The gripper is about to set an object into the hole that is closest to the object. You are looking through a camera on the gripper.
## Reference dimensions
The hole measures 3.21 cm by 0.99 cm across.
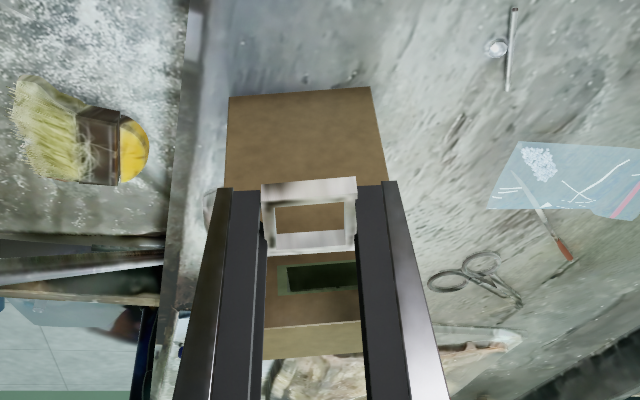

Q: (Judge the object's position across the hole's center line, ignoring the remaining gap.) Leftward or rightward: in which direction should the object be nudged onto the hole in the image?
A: Rightward
